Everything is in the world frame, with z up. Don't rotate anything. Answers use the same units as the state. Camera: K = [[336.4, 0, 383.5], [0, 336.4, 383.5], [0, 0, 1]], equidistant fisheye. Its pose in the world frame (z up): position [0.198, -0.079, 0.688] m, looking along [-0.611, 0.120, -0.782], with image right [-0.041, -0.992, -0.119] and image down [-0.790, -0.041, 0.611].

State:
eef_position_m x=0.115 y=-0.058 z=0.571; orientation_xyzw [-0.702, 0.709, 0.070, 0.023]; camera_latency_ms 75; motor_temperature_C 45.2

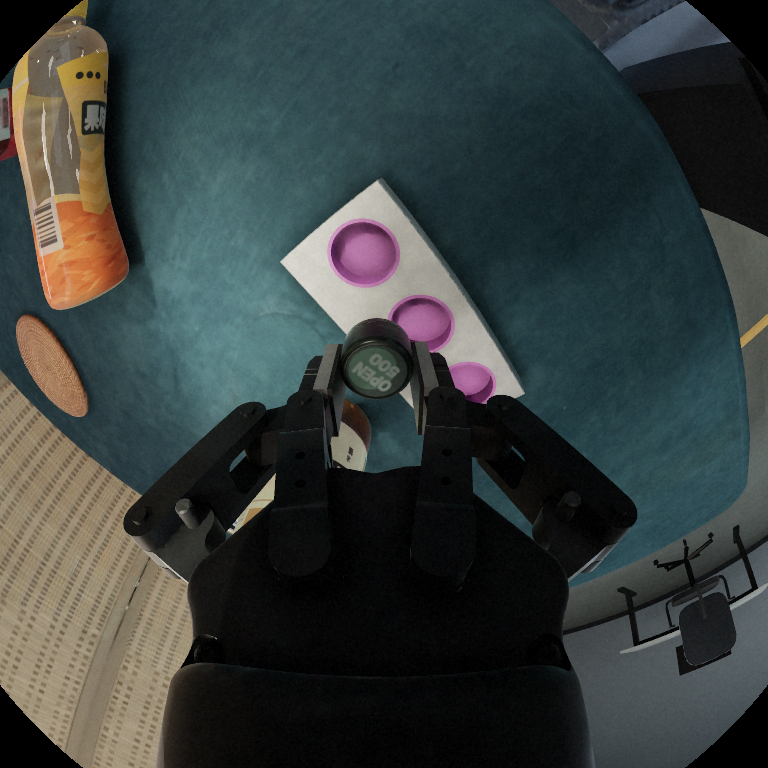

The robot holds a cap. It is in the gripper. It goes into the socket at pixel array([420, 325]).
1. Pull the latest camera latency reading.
75 ms
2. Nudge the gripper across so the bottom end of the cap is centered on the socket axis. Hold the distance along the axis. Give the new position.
x=0.108 y=-0.076 z=0.571
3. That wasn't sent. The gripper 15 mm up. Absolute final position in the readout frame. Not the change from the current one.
x=0.115 y=-0.058 z=0.586
